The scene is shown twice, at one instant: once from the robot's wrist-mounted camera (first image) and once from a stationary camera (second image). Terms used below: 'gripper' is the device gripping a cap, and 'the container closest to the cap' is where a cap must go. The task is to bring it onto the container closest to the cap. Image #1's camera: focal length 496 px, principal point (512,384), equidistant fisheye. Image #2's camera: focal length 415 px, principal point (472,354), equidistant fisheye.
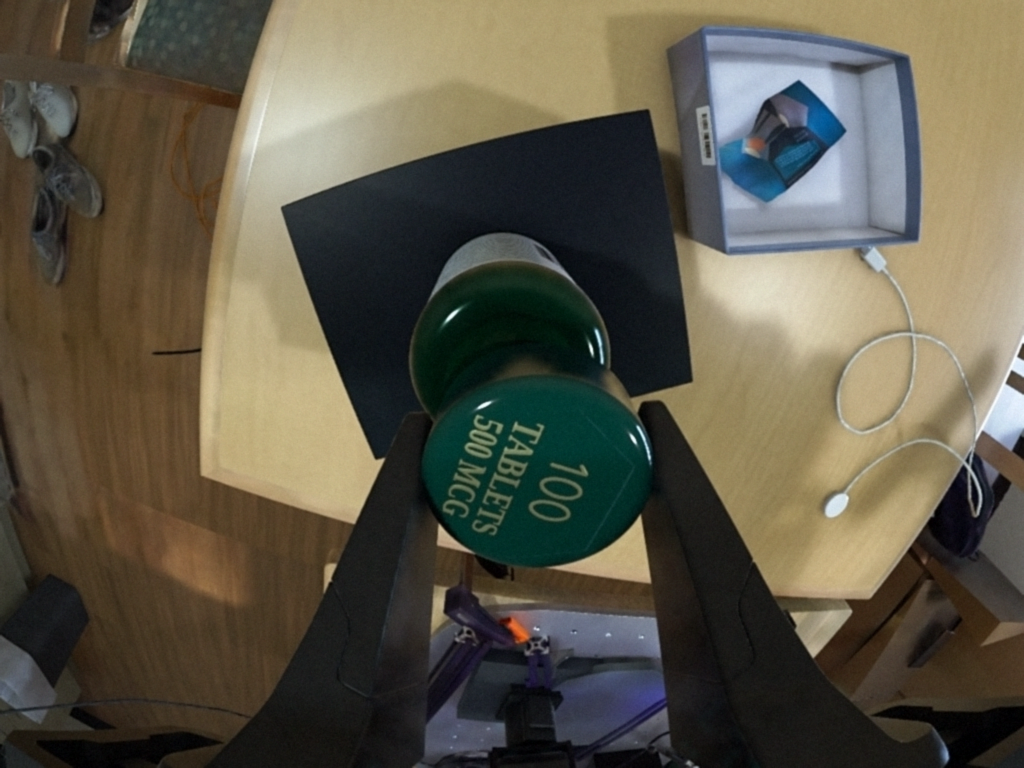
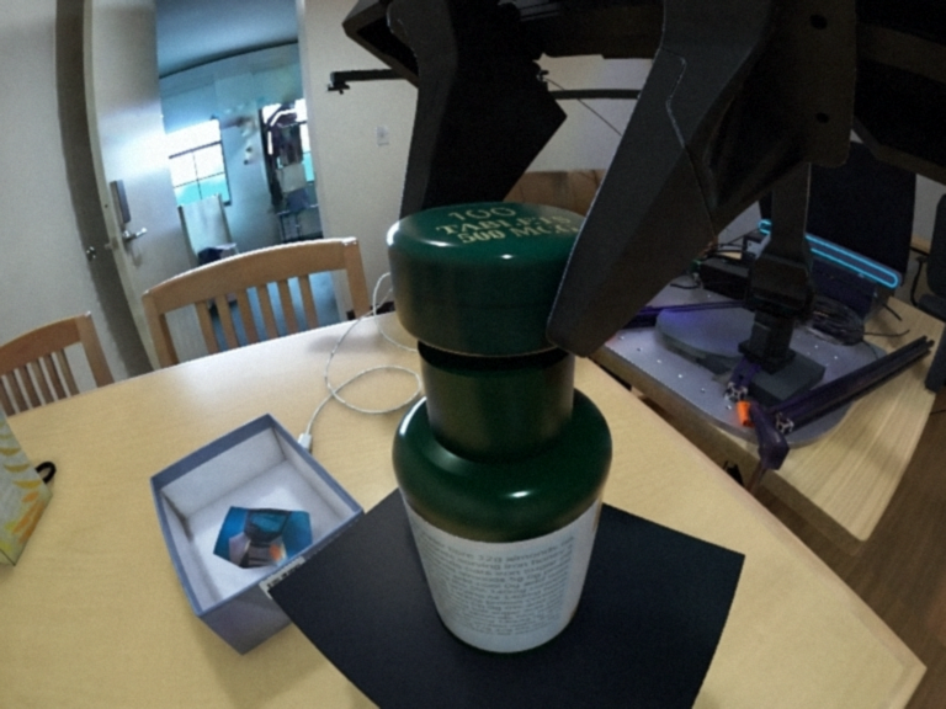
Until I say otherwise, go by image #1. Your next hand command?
Tilt the cap's tail end 3.9° to the right, pivoting on its leading end. Shift the cap 3.2 mm to the left and 3.6 mm nearer to the camera. Then slide it straight on.
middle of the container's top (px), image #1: (516,412)
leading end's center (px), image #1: (536,436)
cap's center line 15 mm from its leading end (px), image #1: (538,480)
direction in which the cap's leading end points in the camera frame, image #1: [0.02, -0.41, 0.91]
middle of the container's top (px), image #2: (496,335)
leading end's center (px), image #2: (495,306)
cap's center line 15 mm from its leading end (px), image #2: (494,234)
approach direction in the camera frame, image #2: [0.07, 0.87, 0.48]
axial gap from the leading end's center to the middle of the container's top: 4.2 mm
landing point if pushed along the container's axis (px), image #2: (496,325)
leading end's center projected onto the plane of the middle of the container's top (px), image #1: (534,426)
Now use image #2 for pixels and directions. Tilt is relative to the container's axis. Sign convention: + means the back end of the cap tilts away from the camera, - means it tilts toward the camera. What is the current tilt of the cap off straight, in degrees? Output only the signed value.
-2.7
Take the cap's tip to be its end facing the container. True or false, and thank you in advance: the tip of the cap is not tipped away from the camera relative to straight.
False
